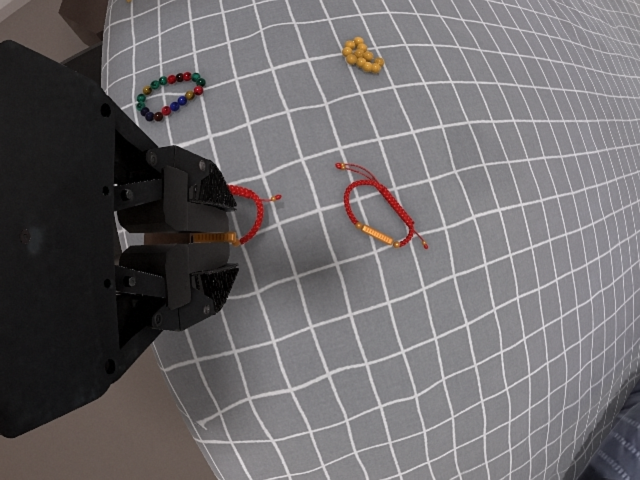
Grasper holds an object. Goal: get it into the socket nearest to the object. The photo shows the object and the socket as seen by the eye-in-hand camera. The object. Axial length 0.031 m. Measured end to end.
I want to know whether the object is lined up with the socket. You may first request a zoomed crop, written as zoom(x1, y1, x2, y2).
zoom(160, 180, 260, 280)
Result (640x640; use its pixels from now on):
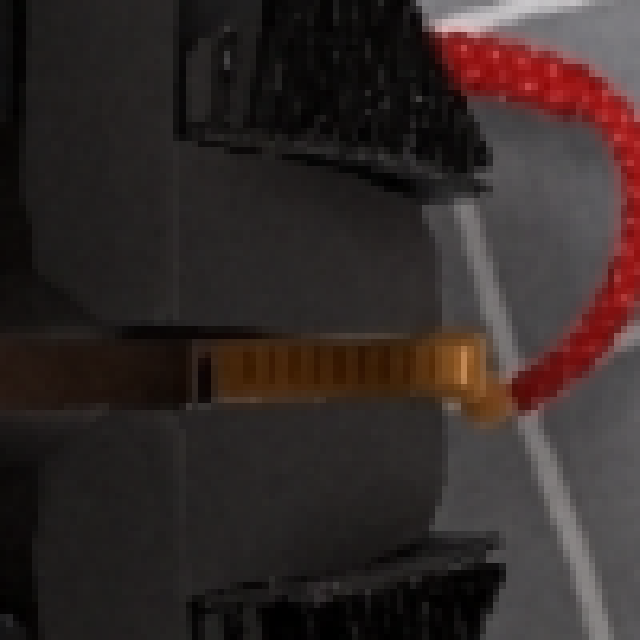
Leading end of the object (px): (219, 367)
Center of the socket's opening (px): (205, 392)
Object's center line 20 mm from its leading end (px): (390, 366)
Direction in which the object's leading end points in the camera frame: [-1.00, 0.00, 0.07]
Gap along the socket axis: 2 mm
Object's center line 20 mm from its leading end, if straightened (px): (400, 367)
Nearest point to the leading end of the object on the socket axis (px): (219, 392)
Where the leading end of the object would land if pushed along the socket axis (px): (205, 367)

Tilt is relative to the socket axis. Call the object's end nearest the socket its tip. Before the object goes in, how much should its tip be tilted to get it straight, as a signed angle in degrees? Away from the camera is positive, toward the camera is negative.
-11°

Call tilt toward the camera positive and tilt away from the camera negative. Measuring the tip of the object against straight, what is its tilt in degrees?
-11°

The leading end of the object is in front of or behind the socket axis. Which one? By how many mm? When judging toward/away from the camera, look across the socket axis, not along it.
Unclear from this view: probably between 7 mm in front and 4 mm behind. I'd look again from closer, or from another side.
